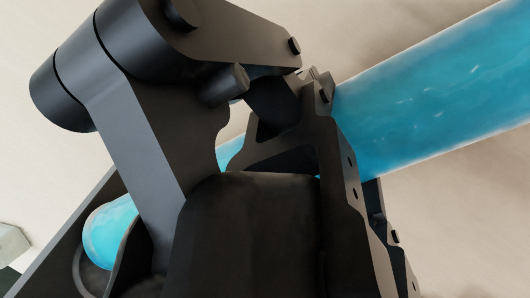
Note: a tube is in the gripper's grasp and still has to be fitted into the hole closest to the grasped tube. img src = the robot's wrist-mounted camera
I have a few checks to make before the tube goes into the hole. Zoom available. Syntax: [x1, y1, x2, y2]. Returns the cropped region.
[20, 118, 200, 298]
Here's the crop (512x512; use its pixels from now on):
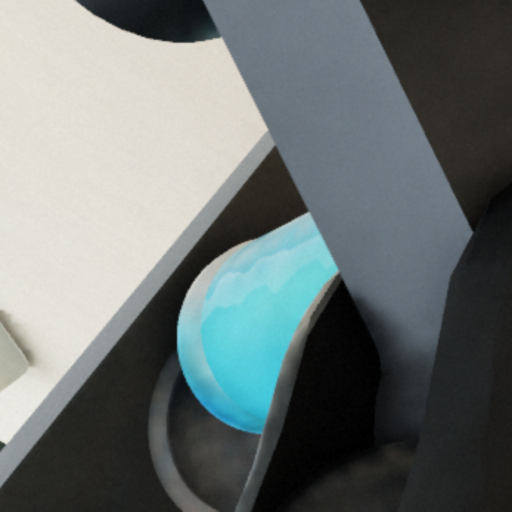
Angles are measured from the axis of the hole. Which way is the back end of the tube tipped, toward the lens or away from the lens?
Away from the lens
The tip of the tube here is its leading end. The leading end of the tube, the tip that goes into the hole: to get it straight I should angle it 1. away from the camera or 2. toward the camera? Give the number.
1
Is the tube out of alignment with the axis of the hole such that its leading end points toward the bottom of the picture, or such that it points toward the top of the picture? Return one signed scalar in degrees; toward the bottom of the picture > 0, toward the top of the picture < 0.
0.6
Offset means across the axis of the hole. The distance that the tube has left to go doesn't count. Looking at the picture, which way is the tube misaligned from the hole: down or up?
Up
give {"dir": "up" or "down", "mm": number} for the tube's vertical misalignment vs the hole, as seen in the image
{"dir": "up", "mm": 17}
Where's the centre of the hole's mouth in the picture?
[278, 406]
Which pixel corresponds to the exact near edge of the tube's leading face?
[177, 367]
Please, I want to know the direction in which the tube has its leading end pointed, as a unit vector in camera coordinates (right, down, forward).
[-0.83, 0.40, 0.39]
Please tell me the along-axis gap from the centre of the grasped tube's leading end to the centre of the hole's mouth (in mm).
4 mm
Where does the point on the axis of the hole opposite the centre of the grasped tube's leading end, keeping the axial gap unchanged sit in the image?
[287, 403]
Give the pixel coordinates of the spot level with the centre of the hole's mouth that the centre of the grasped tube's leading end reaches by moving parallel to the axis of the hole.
[263, 339]
